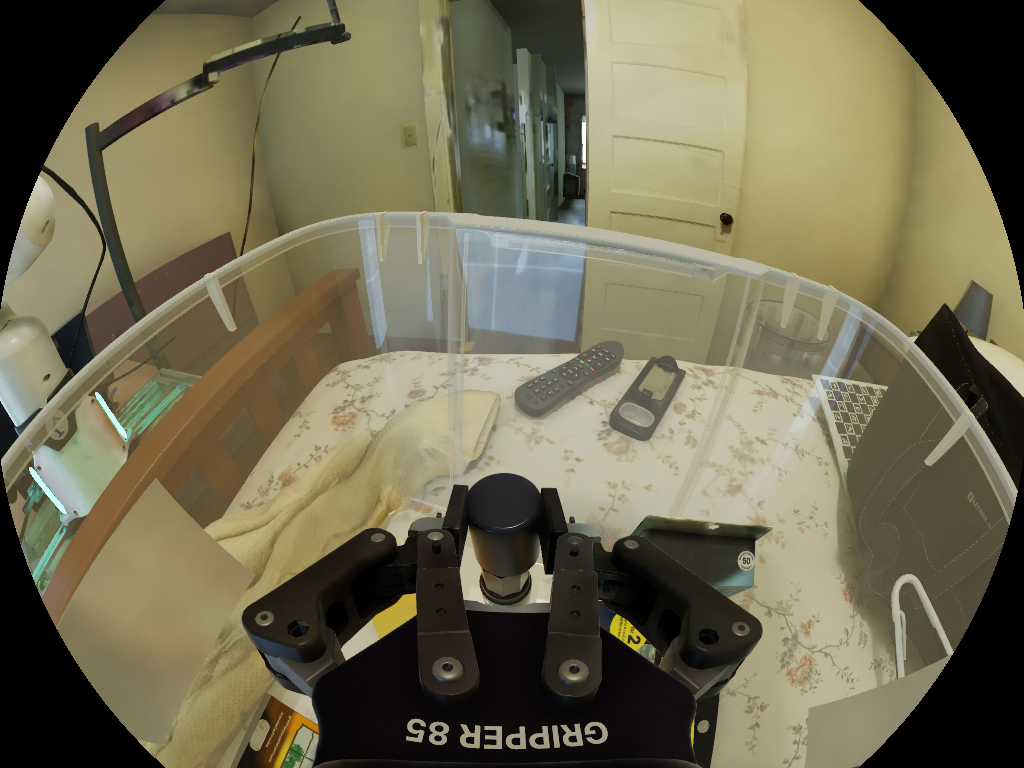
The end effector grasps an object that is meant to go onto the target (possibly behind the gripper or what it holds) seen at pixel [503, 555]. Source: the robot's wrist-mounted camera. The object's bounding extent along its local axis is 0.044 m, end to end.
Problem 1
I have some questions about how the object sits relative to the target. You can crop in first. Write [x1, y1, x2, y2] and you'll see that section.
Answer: [420, 450, 580, 610]
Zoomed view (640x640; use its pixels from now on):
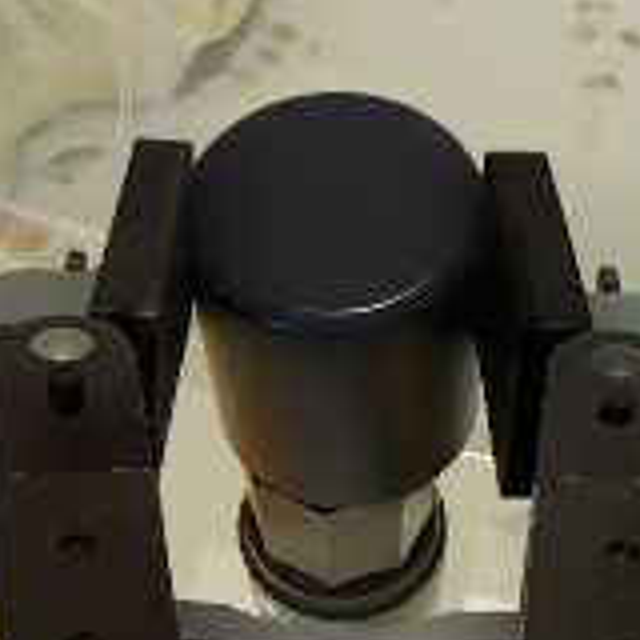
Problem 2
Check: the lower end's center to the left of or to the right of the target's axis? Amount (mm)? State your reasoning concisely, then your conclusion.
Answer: Lower end at (348, 393), target at (333, 421)
Gap along the axis ≈ 12.7 mm
Pushed straight on, it lands at (350, 431)
Its miss has a component of 16.7 px to the right
Scale that way ≈ 7.21 px/mm
Offset = 16.7 / 7.21 = 2.3 mm
Answer: Right, 2.3 mm
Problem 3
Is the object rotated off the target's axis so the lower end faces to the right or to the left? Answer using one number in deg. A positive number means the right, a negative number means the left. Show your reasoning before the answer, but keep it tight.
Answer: Lower end at (348, 393)
30 mm back along its center line: (337, 269)
If it were straight, that would be at (340, 283)
The difference has a component of 1.8 px to the left
At about 8.71 px/mm, that's 1.8 / 8.71 = 0.2 mm
Its tail end leans asin(0.2 / 30) = 0° that way
Answer: 0
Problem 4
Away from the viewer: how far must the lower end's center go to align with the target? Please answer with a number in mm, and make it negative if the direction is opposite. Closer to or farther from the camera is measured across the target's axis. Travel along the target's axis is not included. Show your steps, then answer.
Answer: Lower end at (348, 393), target at (333, 421)
Gap along the axis ≈ 12.7 mm
Pushed straight on, it lands at (350, 431)
Its miss has a component of 10.9 px toward the viewer
Scale that way ≈ 6.33 px/mm
Offset = 10.9 / 6.33 = 1.7 mm
Answer: 1.7
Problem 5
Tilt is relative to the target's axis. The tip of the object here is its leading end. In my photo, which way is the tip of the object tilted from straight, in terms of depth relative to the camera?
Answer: Toward the camera
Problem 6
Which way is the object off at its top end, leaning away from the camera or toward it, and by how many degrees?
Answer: Away from the camera, 4°
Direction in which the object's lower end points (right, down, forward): [0.03, 0.82, 0.56]
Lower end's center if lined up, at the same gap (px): (329, 383)
